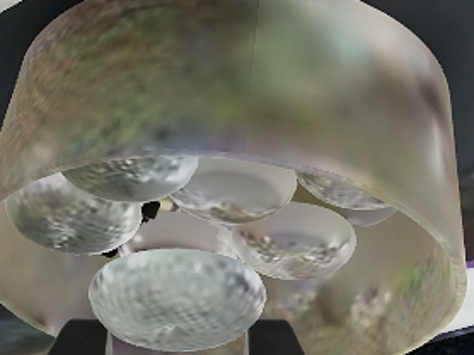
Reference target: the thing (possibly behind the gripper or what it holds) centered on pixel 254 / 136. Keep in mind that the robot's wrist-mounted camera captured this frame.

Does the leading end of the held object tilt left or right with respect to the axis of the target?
left
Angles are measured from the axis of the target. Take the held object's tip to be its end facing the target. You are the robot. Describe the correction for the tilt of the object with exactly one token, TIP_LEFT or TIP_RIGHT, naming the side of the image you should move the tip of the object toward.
TIP_RIGHT
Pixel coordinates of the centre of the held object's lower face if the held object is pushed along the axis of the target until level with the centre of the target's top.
(201, 105)
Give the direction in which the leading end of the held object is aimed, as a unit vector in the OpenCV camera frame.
[-0.02, -0.81, 0.59]
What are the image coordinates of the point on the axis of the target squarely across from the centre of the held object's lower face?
(237, 315)
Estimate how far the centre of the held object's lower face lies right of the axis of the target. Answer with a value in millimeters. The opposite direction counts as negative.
-6
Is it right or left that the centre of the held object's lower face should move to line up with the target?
right
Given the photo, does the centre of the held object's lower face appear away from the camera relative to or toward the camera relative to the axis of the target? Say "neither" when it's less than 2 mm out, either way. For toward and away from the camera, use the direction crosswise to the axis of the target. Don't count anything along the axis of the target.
toward
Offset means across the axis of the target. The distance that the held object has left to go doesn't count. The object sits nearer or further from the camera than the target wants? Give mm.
Nearer, 5 mm.
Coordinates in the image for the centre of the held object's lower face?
(178, 287)
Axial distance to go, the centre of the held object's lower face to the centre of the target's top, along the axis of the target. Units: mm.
20 mm
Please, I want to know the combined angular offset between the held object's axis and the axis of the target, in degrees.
4.8°
